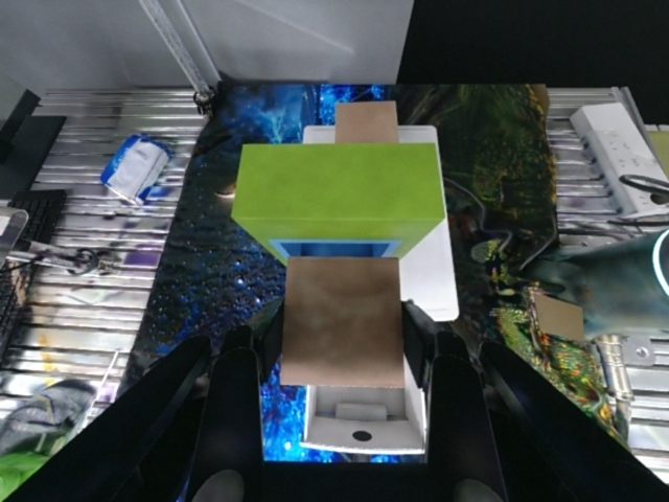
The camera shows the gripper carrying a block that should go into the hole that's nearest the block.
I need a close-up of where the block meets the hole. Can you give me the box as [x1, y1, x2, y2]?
[250, 170, 480, 400]
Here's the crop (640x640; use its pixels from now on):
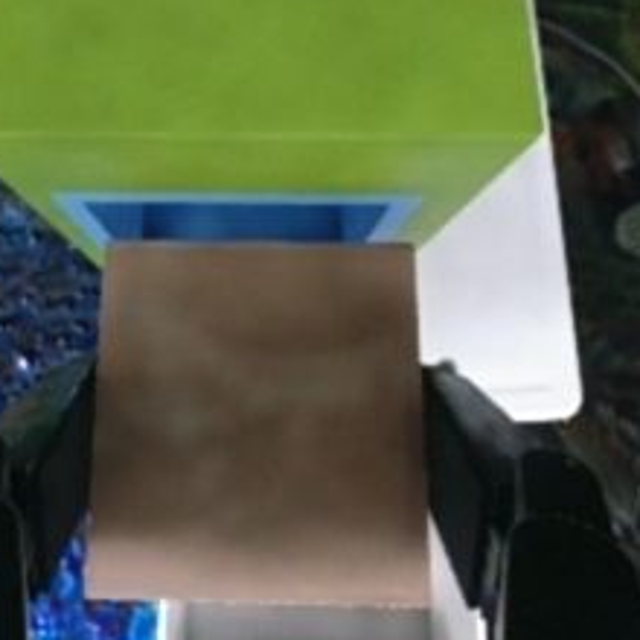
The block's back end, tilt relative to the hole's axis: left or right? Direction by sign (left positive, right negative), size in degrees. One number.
0
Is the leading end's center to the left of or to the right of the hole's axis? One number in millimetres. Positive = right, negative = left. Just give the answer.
+4
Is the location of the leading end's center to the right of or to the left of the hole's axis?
right
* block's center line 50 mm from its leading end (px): (255, 500)
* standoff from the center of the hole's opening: 5 mm
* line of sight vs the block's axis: 82 degrees
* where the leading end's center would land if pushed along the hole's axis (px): (257, 241)
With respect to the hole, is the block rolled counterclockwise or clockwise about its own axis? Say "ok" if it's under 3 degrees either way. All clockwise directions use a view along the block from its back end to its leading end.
ok
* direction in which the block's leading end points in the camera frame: [0.01, -0.98, 0.21]
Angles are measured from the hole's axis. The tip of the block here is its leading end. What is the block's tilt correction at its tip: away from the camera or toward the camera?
The tip needs 5° away from the camera.
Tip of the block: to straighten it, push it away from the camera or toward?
Away
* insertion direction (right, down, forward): [0.02, -0.96, 0.28]
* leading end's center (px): (257, 264)
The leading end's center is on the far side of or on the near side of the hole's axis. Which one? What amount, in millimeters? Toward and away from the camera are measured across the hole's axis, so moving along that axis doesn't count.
Can't tell exactly from this view: somewhere between 7 mm to the near side and 5 mm to the far side. I'd look again from closer, or from another side.
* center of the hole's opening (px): (239, 244)
